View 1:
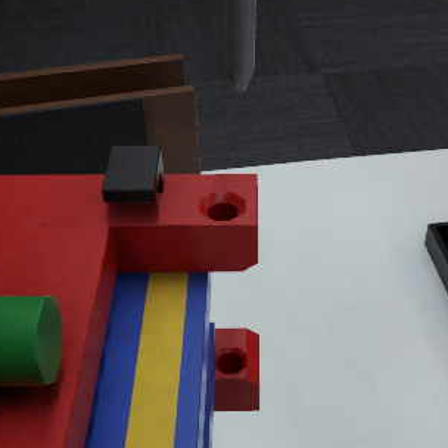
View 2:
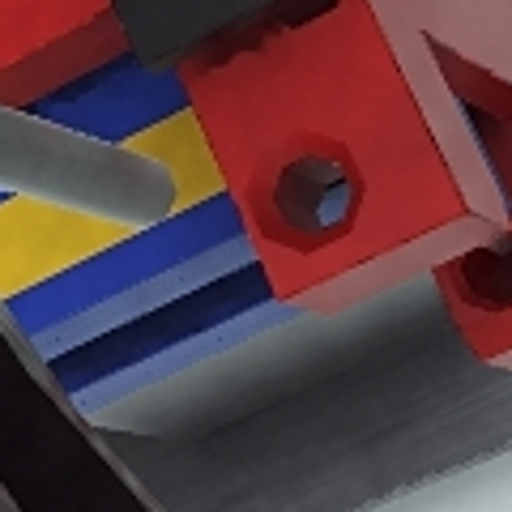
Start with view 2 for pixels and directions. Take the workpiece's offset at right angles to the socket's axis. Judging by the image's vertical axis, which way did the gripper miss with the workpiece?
Down

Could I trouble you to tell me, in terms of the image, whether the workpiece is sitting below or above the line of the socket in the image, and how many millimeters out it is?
Below, 5.1 mm

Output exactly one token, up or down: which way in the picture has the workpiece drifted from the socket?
down

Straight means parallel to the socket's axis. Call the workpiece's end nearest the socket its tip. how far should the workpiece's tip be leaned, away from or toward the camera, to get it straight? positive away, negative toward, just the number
-1.5°

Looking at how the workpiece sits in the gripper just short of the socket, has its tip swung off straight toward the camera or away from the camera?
Its tip has swung 1.5° away from the camera.

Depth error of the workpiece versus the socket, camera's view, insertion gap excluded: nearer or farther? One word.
nearer

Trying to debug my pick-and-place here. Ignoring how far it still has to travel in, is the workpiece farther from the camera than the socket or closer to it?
Closer
